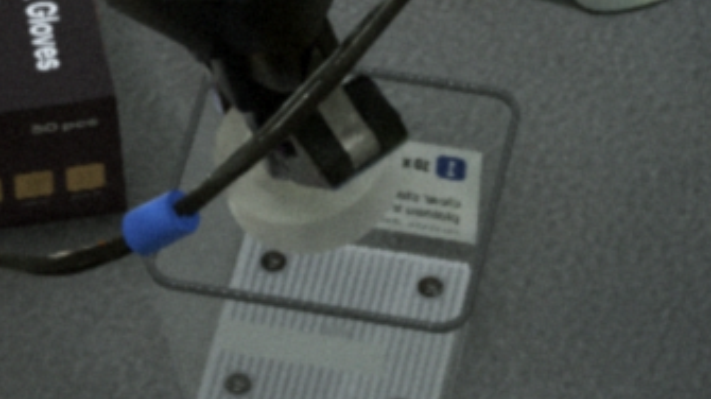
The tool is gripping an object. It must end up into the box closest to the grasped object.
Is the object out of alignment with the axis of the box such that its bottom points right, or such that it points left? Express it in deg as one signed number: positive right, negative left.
+11
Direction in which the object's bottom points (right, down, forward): [0.18, 0.48, 0.86]
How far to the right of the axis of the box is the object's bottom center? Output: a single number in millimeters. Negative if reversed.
-6.8
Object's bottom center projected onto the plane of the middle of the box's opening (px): [314, 194]
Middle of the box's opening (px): [336, 182]
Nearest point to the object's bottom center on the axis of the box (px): [336, 164]
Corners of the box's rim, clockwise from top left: [219, 47], [517, 94], [460, 326], [148, 274]
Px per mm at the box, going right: 3.3
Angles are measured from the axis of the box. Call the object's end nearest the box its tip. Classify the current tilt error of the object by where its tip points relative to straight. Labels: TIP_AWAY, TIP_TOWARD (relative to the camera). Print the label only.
TIP_AWAY
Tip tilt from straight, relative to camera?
11° away from the camera.
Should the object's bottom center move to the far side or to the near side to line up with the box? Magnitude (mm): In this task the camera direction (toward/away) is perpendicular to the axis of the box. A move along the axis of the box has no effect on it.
Far side, 5.0 mm
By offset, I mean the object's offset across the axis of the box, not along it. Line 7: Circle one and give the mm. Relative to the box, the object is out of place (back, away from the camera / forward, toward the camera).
Forward, toward the camera, 5.0 mm
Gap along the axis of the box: 8.4 mm
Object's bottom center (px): [314, 176]
